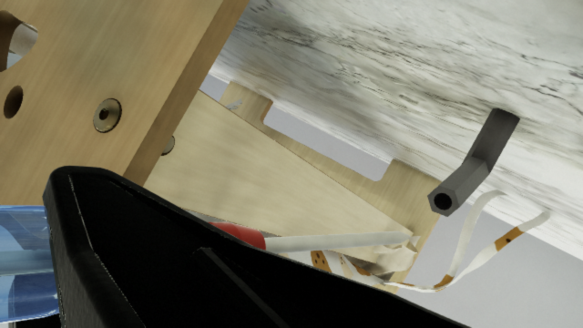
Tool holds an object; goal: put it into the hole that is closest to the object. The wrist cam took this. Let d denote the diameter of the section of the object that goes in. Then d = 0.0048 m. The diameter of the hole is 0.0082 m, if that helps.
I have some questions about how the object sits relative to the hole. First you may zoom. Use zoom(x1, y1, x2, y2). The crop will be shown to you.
zoom(310, 150, 470, 310)
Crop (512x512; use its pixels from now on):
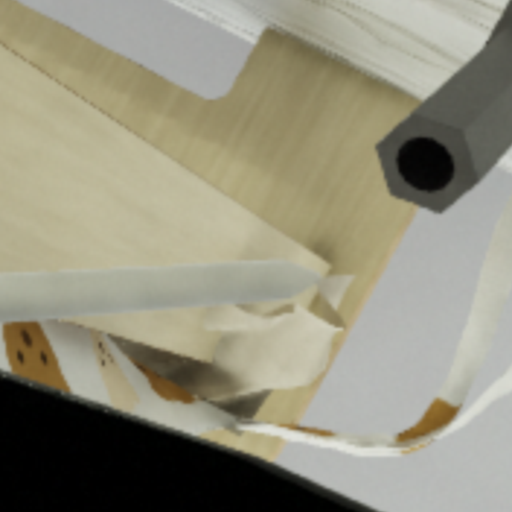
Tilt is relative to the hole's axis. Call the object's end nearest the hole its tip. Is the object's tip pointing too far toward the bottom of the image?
Yes
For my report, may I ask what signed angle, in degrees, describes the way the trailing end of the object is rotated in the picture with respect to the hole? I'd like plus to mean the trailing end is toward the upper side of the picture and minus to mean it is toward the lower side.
+18°
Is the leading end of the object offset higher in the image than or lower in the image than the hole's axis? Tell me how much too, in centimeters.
lower, 0.33 cm
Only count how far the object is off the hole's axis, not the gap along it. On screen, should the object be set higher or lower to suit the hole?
higher
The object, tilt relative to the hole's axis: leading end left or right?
right
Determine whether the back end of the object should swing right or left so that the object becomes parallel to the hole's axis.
right
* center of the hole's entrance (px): (425, 164)
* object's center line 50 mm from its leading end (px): (60, 294)
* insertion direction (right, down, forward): [0.58, -0.27, 0.77]
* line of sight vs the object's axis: 31 degrees
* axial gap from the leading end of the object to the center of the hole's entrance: 3.41 cm
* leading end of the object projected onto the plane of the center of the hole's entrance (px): (410, 183)
